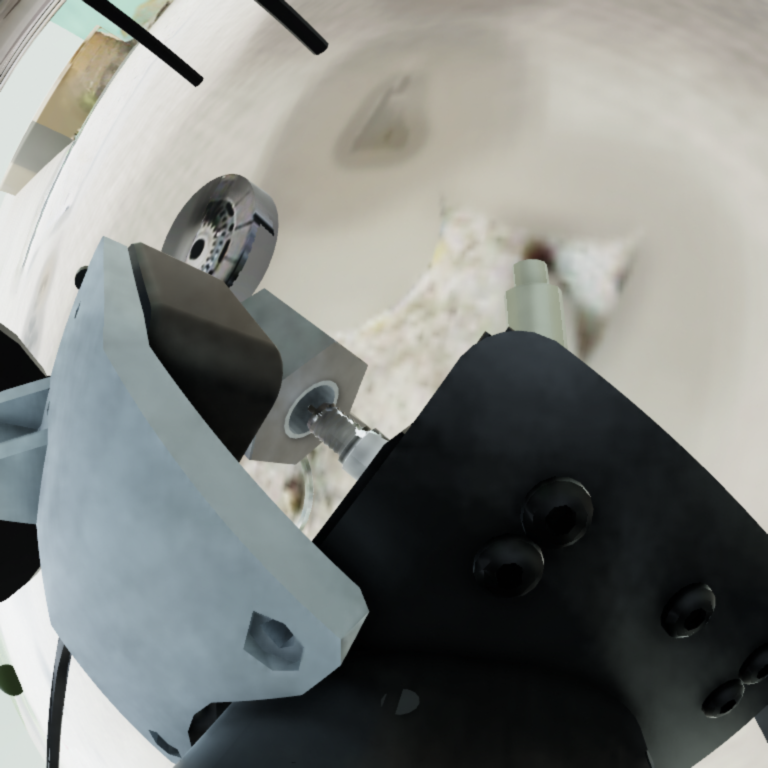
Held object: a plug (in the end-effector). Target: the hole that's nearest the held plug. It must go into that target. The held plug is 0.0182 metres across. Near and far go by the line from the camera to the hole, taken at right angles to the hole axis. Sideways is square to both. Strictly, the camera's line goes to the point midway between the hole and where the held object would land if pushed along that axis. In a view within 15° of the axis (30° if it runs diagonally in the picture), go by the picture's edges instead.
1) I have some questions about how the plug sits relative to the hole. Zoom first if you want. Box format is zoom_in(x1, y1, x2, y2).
zoom_in(270, 320, 420, 470)
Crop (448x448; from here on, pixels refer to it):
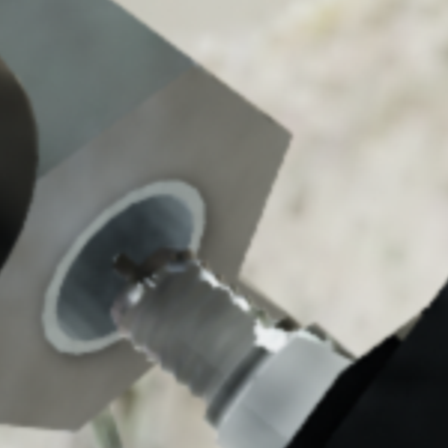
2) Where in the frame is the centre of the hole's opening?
[126, 269]
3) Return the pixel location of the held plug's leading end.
[114, 257]
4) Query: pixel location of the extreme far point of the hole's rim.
[158, 298]
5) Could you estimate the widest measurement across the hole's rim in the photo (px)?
179
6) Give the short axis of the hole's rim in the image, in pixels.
90
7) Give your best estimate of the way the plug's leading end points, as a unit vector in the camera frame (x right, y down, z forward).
[-0.78, -0.60, 0.18]
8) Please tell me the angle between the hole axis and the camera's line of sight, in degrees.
60
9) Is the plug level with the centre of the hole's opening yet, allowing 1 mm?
Yes
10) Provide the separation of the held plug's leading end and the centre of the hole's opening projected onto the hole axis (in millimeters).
0.2
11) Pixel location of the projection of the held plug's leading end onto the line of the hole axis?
[127, 270]
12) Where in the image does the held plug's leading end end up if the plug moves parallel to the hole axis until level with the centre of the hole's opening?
[113, 256]
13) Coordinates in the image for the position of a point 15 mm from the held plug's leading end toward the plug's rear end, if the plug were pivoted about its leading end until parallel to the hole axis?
[199, 333]
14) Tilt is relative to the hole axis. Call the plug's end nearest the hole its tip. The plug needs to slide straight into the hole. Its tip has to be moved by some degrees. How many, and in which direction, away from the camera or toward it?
14 degrees, away from the camera.
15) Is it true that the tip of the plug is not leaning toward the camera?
No
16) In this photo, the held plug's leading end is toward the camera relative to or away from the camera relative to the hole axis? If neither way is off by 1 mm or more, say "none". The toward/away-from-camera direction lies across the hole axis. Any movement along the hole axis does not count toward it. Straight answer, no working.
Toward
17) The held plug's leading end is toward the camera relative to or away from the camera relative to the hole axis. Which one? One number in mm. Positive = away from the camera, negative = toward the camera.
-4.4
